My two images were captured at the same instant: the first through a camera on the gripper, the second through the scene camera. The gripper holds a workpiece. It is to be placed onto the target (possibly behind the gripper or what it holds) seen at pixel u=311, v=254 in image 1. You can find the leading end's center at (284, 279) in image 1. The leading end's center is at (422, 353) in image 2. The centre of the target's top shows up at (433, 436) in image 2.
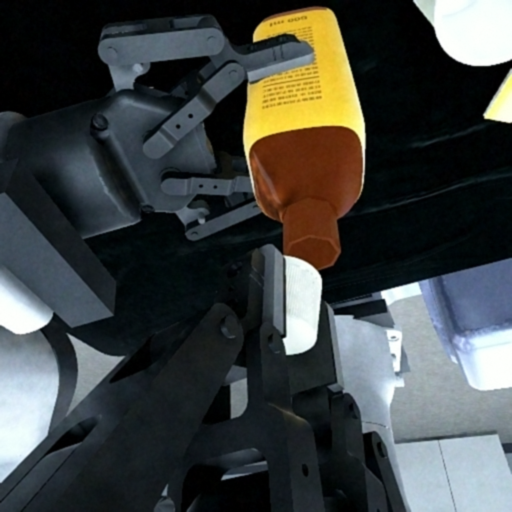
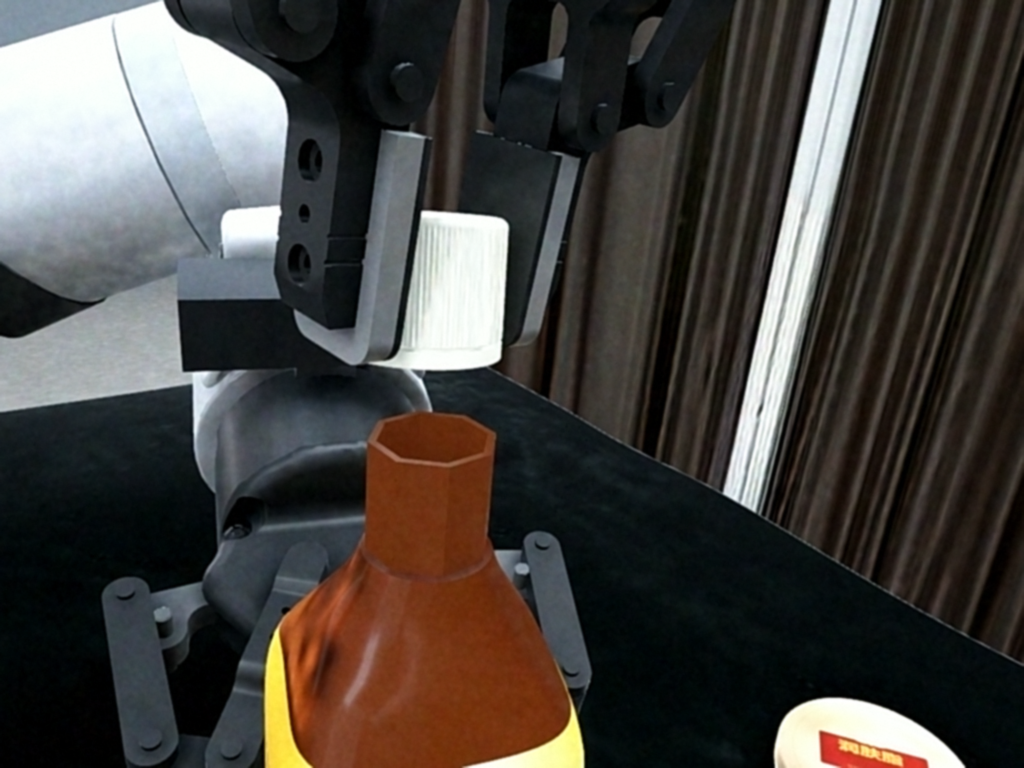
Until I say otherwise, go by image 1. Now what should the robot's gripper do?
Tilt the workpiece's rear end 8.2 degrees to the right, pivoting on its leading end. Shift the workpiece 11.1 mm to the right and 1.0 mm toward the viewer. Then guide it straight on.
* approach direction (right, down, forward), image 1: [0.05, -0.76, 0.65]
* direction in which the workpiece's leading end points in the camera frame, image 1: [0.19, -0.74, 0.64]
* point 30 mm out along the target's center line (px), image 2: (443, 272)
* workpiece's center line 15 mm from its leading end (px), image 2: (425, 272)
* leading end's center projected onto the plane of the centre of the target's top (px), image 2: (419, 411)
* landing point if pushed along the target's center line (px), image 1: (284, 256)

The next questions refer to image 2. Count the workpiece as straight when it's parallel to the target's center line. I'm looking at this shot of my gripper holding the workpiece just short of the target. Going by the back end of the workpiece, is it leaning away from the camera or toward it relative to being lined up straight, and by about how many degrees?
Away from the camera, 8.2°

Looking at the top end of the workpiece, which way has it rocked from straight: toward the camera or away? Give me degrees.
Away from the camera, 8.2°

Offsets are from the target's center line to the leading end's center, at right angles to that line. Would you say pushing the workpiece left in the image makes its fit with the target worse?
Yes
